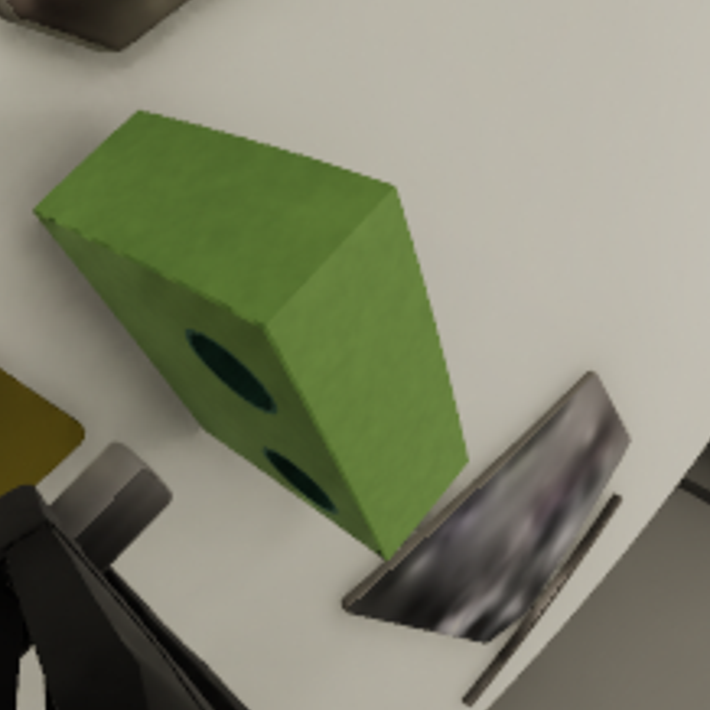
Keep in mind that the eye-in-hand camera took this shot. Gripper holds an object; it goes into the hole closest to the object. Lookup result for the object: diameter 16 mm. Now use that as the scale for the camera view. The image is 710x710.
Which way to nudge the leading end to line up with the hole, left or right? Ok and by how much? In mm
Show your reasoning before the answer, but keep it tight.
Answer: Leading end at (146, 466), hole at (230, 372)
Gap along the axis ≈ 24.6 mm
Pushed straight in, it lands at (233, 371)
Its miss has a component of 1.2 px right
Scale that way ≈ 5.21 px/mm
Offset = 1.2 / 5.21 = 0.2 mm
=> left, 0.2 mm
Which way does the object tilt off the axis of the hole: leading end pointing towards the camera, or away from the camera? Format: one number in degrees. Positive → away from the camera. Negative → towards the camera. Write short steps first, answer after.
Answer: If it were straight, the object would be seen about 86° from end-on
It's seen about 87° from end-on
Its rear end leans 87 - 86 = 1° away from the camera, so its leading end points towards the camera
=> -1
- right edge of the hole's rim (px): (271, 409)
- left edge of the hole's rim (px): (189, 335)
